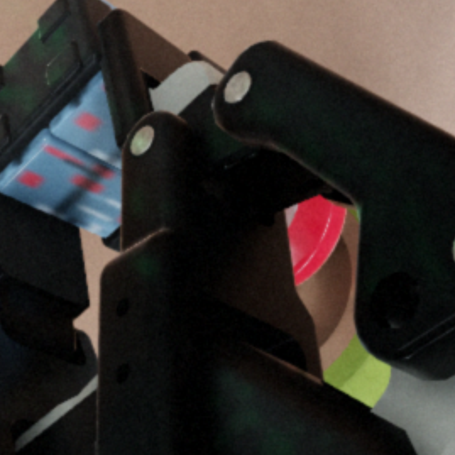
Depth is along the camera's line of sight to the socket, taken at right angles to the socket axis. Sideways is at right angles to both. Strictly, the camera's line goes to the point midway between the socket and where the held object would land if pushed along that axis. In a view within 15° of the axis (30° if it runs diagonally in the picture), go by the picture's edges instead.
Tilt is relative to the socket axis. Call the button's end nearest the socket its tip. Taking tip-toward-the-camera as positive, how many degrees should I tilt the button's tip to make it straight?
-6 degrees
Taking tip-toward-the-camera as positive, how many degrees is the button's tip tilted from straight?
6 degrees
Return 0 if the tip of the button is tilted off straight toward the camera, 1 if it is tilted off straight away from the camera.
0
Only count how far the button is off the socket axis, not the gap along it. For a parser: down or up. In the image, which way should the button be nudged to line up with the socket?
down
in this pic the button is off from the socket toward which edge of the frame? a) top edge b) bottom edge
a
